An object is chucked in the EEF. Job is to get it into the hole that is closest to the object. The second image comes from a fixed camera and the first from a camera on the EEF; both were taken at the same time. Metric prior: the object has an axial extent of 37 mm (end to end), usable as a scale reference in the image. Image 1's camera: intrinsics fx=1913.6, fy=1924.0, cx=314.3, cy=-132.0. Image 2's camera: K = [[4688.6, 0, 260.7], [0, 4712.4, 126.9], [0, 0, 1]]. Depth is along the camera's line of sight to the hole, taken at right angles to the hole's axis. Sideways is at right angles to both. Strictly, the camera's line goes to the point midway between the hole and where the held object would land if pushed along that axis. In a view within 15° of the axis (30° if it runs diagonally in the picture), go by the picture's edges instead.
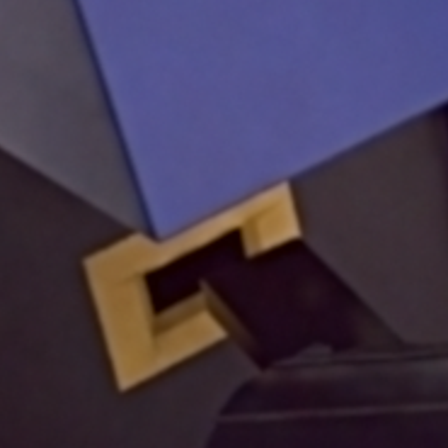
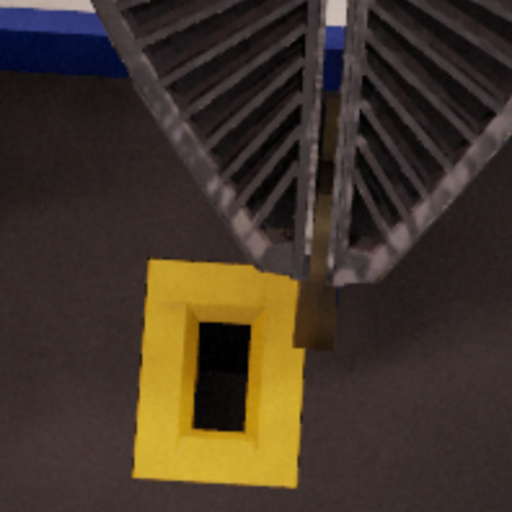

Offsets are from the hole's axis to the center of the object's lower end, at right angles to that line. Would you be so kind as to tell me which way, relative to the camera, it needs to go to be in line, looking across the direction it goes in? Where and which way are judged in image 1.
Away from the camera

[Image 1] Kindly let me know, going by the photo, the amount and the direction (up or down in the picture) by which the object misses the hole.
Up, 3.7 mm

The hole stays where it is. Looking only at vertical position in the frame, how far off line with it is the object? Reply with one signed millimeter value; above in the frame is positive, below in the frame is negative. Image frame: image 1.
+3.7 mm

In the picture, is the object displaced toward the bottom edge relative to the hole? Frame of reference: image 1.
No

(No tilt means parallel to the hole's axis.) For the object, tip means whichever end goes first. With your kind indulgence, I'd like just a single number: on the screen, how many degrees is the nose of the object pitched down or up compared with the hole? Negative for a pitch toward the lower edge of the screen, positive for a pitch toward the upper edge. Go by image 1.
+3°

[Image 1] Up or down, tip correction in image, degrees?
Down 3°

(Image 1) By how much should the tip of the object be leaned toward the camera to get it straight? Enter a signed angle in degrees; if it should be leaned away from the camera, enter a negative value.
2°
